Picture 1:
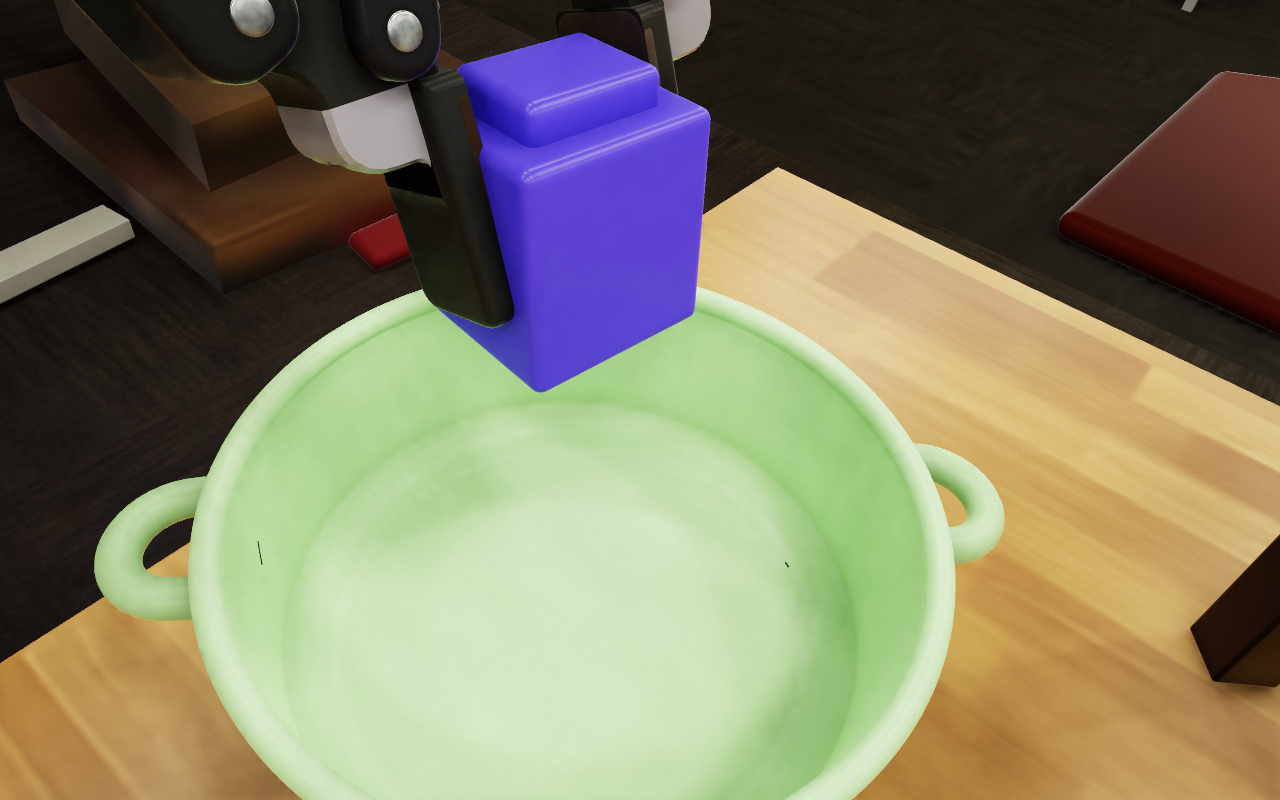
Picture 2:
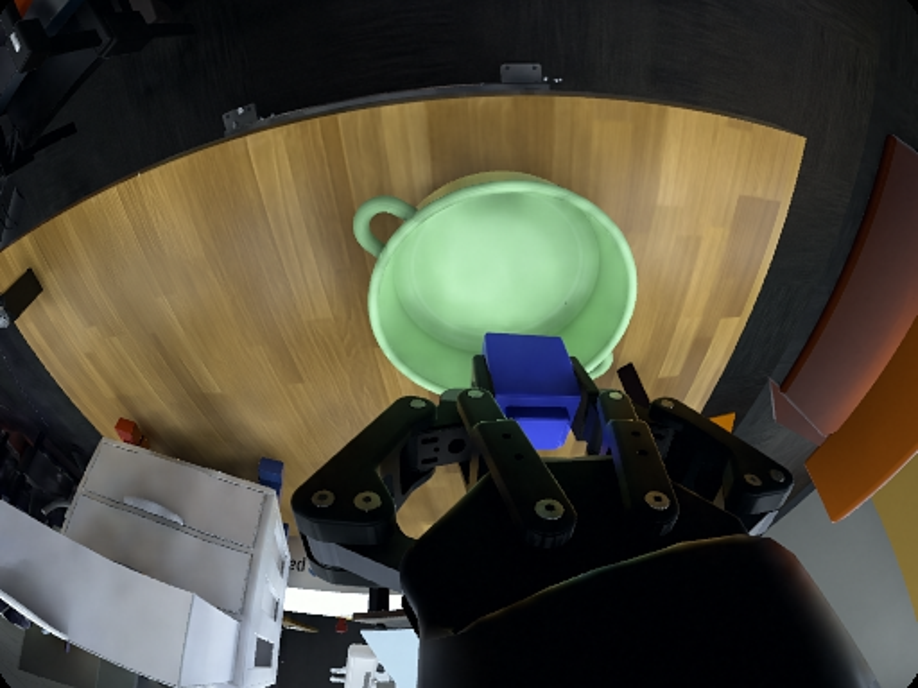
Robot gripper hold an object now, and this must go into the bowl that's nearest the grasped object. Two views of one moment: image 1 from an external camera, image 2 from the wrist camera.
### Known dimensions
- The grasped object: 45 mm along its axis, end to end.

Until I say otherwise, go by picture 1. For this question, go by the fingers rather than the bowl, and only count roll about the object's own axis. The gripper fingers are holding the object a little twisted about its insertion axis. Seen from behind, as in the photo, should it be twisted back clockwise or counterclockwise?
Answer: Counterclockwise
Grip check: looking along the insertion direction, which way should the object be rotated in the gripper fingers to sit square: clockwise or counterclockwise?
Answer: Counterclockwise
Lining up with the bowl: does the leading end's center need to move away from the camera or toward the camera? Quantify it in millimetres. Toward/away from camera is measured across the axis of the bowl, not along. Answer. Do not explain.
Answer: 4.2 mm toward
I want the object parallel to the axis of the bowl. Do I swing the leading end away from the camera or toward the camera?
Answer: Away
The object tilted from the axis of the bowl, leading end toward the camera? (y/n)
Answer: Yes
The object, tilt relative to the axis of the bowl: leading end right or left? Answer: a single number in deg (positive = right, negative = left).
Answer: 4
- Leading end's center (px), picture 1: [566, 314]
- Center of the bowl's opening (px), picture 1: [587, 486]
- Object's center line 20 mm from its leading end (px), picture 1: [562, 216]
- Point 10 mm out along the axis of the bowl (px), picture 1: [590, 454]
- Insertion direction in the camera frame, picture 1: [-0.09, 0.71, 0.70]
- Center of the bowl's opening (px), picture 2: [507, 316]
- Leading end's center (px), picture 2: [517, 360]
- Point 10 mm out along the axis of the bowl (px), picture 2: [509, 328]
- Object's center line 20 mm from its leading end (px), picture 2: [524, 390]
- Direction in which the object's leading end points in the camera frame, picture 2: [-0.03, -0.60, 0.80]
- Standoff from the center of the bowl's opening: 42.9 mm
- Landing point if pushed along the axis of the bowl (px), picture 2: [506, 306]
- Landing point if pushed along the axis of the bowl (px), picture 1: [558, 469]
